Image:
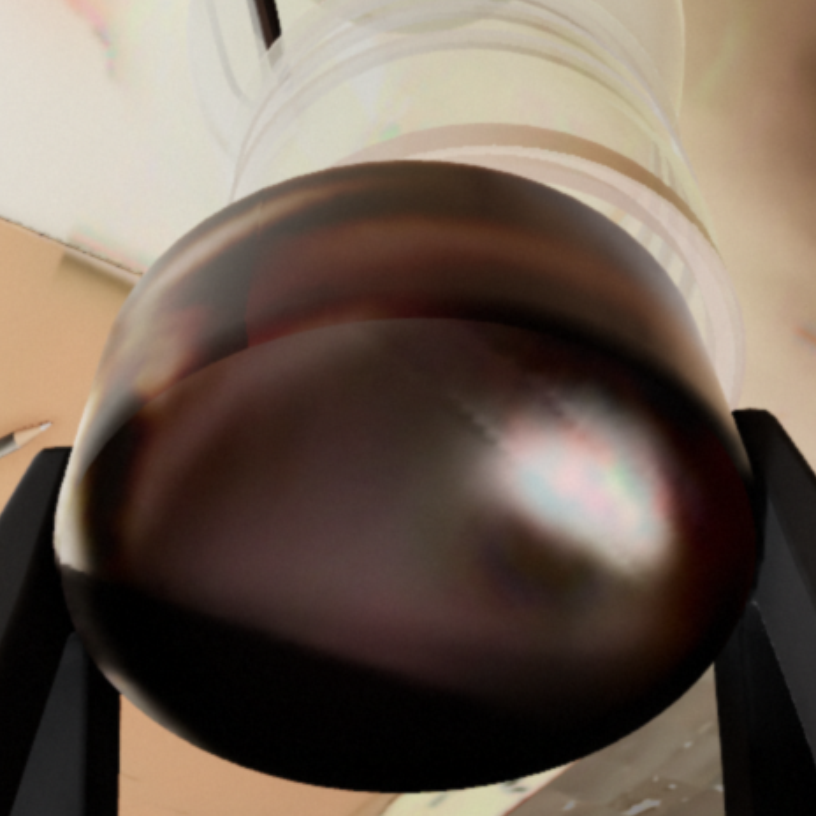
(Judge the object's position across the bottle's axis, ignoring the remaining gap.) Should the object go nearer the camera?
Yes
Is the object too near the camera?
No
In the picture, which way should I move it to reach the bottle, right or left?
right
